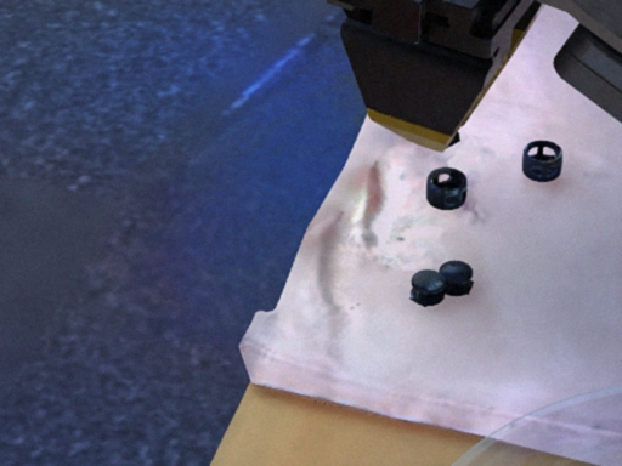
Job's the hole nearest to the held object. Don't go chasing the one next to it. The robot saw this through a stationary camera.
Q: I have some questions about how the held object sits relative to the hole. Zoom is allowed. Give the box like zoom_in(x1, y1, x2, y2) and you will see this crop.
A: zoom_in(370, 90, 500, 220)
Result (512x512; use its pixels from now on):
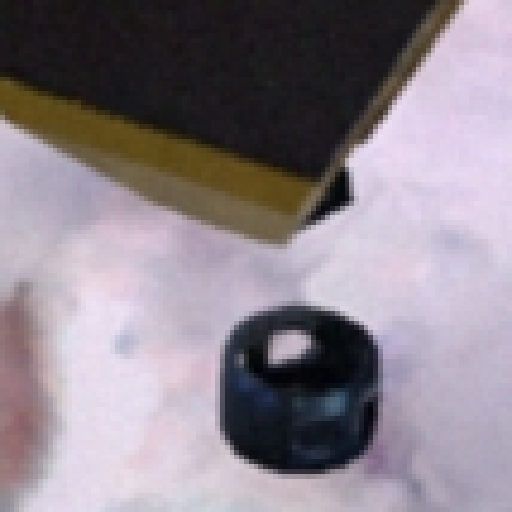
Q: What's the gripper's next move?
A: Tilt the held object's back end 12° right and 3° closer to the camera, pivoting on its bottom. Shift the held object 2.3 mm right and 7.5 mm closer to the camera. Then slide it straight in.
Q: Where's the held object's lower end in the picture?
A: [289, 196]
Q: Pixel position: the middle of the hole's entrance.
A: [302, 350]
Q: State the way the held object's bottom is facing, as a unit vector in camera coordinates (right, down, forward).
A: [0.19, 0.80, 0.56]
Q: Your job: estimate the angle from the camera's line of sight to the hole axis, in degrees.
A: 53°
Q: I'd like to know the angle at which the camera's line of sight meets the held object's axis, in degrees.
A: 58°
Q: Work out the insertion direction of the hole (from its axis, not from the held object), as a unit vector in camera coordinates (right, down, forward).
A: [-0.01, 0.78, 0.63]
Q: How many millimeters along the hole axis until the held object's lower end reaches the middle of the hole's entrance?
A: 14.0 mm
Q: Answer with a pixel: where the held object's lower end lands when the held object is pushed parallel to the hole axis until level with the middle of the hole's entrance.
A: [282, 305]
